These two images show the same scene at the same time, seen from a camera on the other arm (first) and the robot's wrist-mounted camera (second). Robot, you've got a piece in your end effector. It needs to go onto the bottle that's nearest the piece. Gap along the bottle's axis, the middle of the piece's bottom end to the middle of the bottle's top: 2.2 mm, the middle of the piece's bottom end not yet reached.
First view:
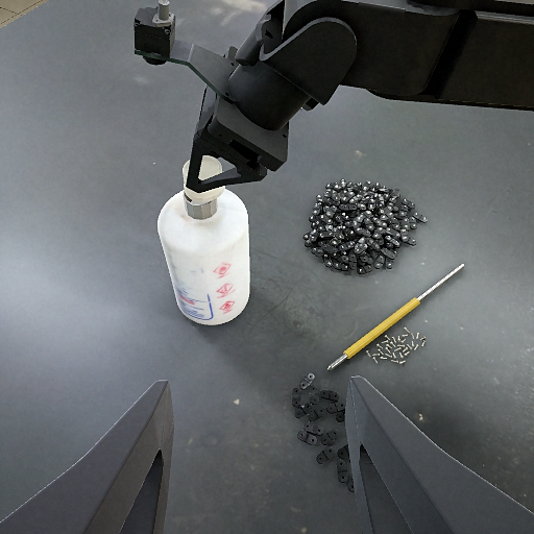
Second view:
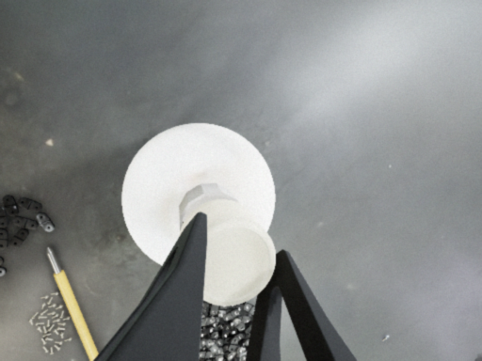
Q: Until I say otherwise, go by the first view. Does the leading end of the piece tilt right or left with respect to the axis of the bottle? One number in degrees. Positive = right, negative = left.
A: 0.9

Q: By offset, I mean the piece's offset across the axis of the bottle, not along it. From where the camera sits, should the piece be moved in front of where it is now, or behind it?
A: in front

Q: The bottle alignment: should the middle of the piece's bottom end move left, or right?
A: Left

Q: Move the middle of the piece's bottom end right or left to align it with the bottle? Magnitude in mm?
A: Left, 5.8 mm

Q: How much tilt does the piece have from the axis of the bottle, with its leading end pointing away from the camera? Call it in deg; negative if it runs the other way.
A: -0.9

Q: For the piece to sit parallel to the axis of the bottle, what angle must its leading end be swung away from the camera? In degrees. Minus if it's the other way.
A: 0.9
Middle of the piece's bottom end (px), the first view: (205, 187)
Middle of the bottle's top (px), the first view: (199, 193)
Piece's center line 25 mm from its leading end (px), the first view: (202, 168)
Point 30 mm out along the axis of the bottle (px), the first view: (196, 170)
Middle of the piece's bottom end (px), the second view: (221, 239)
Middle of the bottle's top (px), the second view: (213, 224)
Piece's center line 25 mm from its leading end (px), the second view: (232, 265)
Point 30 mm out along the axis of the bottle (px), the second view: (224, 253)
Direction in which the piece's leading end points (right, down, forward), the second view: [-0.25, -0.18, 0.95]
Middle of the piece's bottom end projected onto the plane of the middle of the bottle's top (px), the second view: (220, 237)
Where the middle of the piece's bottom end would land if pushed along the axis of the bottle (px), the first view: (205, 189)

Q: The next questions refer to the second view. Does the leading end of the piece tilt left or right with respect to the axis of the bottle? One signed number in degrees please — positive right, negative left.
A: -1.3
